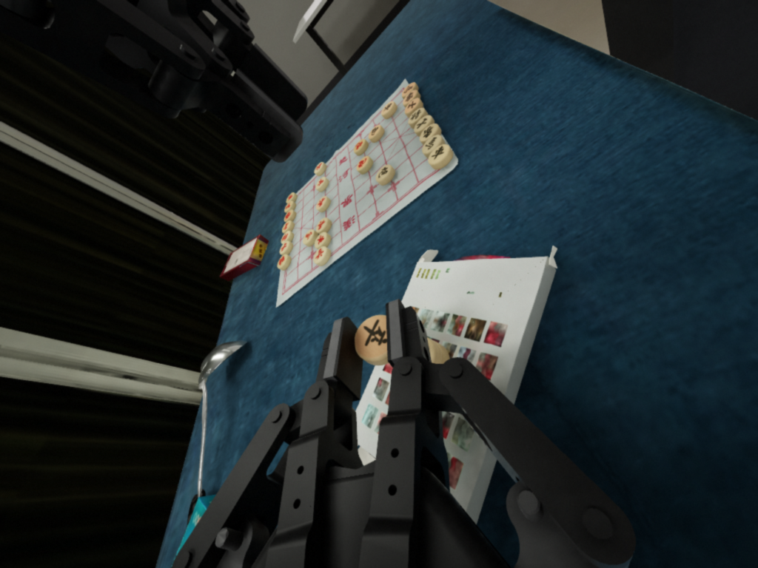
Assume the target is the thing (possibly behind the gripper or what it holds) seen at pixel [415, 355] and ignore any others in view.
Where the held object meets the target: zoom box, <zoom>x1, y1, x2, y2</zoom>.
<zoom>340, 290, 460, 410</zoom>
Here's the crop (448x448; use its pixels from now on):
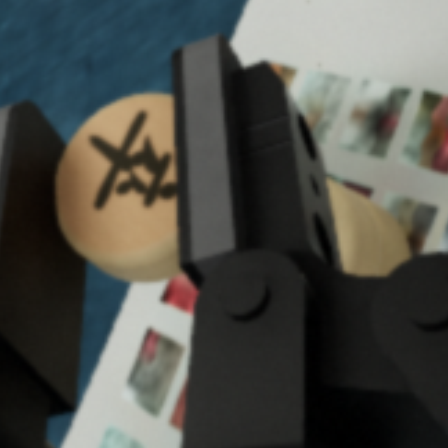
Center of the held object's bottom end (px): (159, 198)
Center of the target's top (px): (283, 243)
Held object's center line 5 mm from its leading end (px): (145, 185)
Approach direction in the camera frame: [0.65, 0.43, 0.63]
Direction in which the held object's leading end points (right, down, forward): [0.42, 0.53, 0.74]
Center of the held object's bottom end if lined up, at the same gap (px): (166, 187)
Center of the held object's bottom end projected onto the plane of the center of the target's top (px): (277, 253)
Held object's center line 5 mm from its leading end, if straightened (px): (137, 188)

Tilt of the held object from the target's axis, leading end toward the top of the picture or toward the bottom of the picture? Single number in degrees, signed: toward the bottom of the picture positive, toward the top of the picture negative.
10

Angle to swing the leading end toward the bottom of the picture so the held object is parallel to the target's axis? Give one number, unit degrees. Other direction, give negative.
-10

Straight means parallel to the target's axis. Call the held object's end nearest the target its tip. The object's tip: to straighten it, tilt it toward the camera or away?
Toward, by 13°.

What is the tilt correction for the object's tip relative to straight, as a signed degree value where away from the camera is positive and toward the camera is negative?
-13°
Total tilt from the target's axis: 16°
